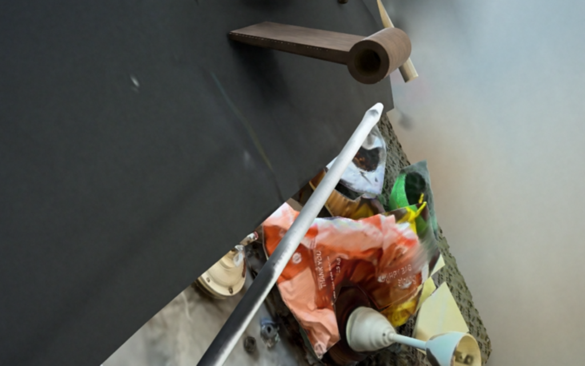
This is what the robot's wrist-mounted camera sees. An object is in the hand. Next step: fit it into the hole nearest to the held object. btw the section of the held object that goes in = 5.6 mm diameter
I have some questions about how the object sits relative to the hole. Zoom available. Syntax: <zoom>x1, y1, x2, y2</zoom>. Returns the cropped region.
<zoom>330, 20, 490, 180</zoom>
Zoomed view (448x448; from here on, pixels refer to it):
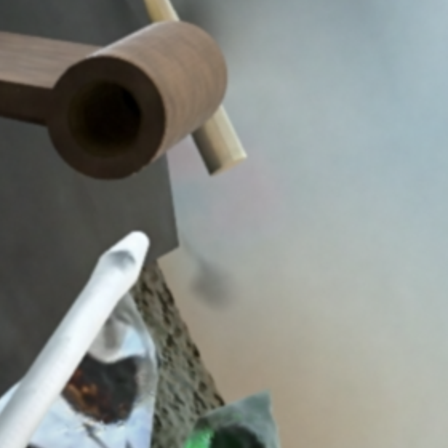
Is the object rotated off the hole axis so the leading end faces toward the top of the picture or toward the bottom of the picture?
Up
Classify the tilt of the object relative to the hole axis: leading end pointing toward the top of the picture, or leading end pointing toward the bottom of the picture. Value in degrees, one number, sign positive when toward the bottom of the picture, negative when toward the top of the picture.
-6.3
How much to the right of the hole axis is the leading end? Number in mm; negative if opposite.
12
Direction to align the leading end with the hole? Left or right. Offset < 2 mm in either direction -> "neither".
Left
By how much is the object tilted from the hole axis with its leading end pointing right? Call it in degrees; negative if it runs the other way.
-2.8
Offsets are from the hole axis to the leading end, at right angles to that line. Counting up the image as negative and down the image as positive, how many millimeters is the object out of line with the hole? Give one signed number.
+12 mm
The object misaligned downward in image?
Yes
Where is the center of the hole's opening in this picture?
(105, 118)
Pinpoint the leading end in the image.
(137, 242)
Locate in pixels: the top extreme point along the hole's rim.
(106, 81)
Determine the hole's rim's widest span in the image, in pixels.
74
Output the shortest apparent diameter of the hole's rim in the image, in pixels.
70
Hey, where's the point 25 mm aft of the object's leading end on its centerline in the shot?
(95, 308)
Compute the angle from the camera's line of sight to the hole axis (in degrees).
18.3
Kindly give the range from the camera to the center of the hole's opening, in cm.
29.3 cm
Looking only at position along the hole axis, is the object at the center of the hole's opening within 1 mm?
No
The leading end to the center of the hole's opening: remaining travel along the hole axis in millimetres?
23 mm
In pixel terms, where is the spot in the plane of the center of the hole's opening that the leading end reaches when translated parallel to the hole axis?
(178, 206)
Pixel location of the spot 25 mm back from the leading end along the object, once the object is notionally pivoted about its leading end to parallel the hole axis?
(86, 286)
